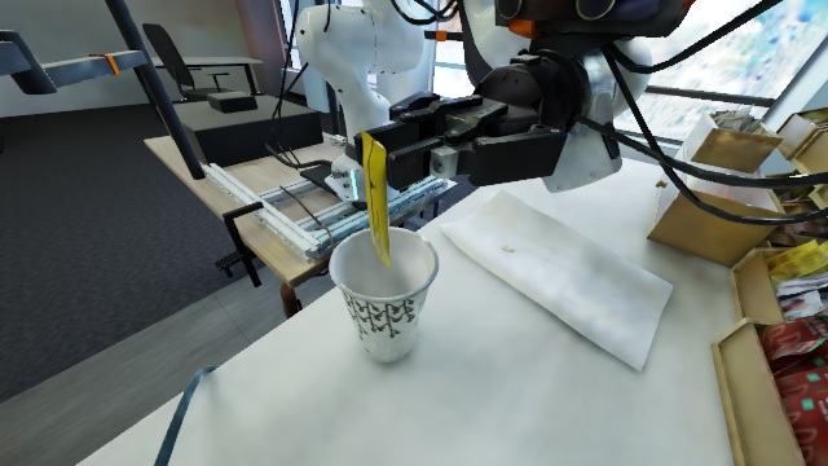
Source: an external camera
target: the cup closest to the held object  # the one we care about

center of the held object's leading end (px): x=381, y=259
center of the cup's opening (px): x=385, y=258
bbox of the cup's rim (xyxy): [334, 228, 434, 297]
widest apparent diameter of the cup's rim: 101 px
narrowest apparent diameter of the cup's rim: 68 px
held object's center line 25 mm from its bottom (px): x=379, y=236
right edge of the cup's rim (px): x=434, y=255
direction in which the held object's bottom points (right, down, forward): [-0.02, 0.77, 0.64]
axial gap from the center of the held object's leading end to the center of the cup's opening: 1 mm
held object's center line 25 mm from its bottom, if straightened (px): x=380, y=235
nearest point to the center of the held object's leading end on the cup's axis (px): x=385, y=257
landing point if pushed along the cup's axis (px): x=381, y=260
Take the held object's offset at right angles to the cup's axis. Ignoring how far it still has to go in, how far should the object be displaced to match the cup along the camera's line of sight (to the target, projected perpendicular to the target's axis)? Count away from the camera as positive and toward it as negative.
+3 mm
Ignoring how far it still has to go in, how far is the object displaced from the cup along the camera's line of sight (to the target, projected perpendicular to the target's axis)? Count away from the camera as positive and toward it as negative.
-3 mm
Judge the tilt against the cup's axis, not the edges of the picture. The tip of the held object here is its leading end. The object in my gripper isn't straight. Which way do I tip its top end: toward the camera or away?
Away from the camera.
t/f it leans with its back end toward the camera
true
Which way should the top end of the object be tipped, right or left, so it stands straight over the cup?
It should be tipped right.
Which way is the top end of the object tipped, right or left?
It's tipped left.
